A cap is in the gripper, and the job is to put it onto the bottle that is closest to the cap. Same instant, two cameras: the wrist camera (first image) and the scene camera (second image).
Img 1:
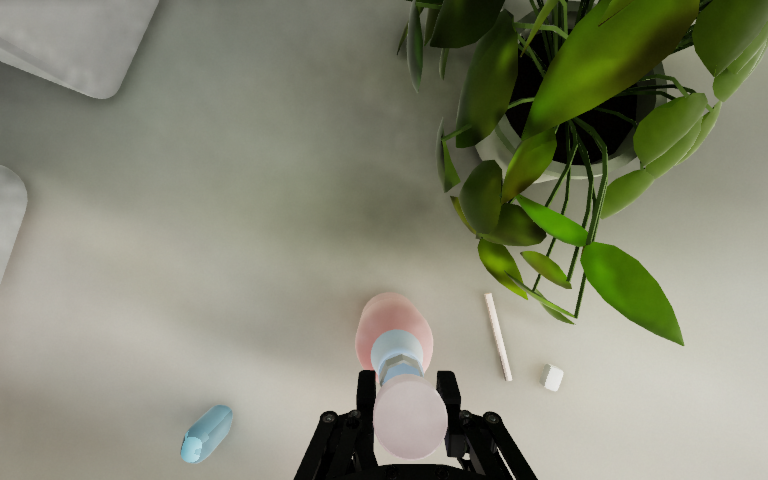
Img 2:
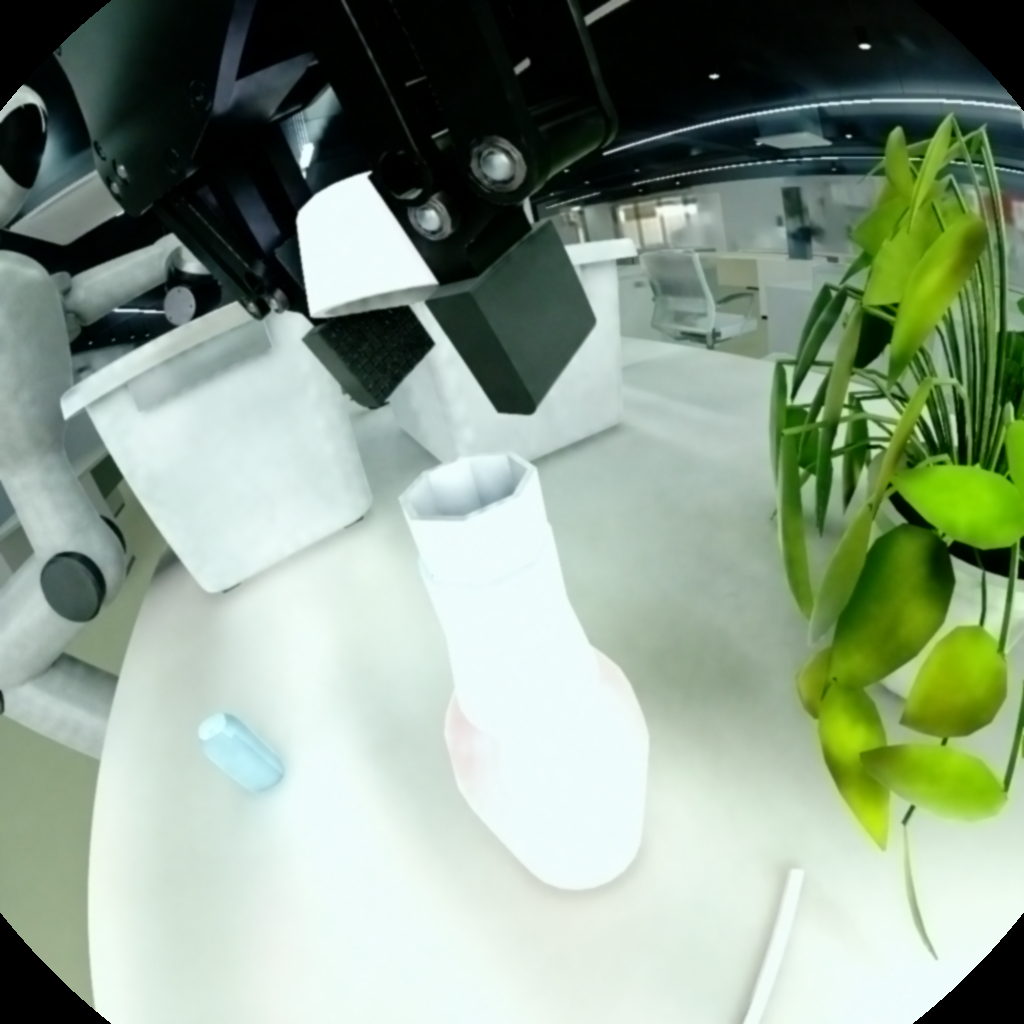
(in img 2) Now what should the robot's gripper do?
Swing the cap's tail end 6 degrees to the left and 6 degrees toward the viewer, pivoting on its leading end. Then push it straight on.

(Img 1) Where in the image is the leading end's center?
[407, 409]

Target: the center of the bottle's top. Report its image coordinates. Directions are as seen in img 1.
[402, 383]

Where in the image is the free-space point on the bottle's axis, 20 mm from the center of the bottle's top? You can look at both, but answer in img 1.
[405, 398]

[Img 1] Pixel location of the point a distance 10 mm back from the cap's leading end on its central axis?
[409, 415]

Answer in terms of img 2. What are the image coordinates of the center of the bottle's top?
[465, 482]

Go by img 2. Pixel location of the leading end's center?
[410, 297]

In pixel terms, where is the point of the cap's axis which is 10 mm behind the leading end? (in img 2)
[401, 234]

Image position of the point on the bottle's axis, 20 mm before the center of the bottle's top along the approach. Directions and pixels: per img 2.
[434, 372]

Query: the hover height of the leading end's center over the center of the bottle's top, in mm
32

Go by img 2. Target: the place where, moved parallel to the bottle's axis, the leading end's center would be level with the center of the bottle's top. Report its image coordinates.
[463, 483]

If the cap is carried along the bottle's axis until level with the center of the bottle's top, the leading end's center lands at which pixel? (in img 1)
[402, 384]
